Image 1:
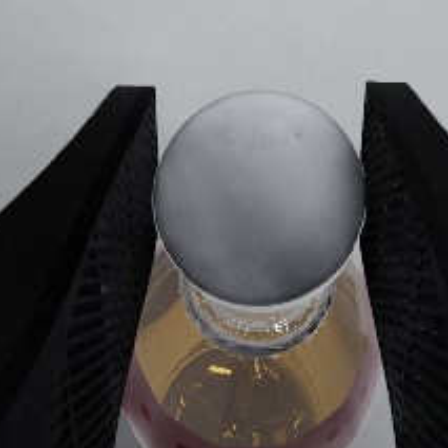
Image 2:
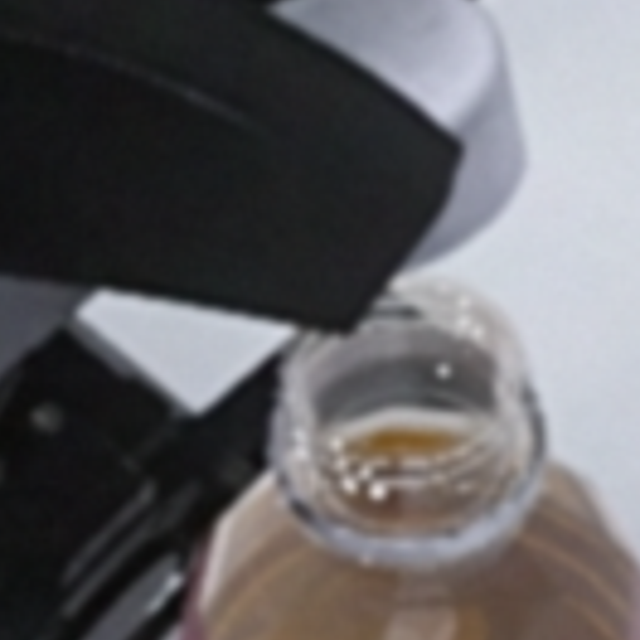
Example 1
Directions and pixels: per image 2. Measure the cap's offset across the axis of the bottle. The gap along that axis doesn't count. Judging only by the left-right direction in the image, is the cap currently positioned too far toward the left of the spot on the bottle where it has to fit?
Yes
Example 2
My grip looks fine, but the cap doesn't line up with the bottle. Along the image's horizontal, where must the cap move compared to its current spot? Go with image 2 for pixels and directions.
To the right of it.
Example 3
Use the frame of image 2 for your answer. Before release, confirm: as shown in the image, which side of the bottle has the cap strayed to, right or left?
Left
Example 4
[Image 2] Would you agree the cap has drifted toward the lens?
No
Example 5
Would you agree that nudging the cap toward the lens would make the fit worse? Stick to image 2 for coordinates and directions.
No
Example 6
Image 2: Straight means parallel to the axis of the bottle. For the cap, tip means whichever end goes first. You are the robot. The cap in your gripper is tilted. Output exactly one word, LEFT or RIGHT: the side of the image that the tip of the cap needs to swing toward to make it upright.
LEFT
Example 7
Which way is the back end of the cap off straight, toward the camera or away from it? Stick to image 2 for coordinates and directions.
Away from the camera, by 6.7°.
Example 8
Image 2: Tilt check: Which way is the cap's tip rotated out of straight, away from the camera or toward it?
The tip is rotated 6.7° toward the camera.
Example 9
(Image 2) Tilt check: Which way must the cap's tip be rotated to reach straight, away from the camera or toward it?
The tip must be rotated 6.7° away from the camera.
